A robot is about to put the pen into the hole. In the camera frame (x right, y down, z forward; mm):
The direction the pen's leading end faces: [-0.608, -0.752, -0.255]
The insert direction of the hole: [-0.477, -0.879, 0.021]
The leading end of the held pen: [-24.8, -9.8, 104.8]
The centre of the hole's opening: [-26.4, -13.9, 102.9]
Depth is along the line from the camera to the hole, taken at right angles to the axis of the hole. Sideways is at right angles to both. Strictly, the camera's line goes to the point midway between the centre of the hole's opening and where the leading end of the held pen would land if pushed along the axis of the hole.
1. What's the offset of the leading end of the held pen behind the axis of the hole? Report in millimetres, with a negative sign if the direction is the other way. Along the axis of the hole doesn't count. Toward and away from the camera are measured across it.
2.0
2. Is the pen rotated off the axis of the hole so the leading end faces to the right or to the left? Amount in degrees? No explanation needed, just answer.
13° left
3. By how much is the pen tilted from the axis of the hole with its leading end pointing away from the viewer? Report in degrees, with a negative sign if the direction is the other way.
-14
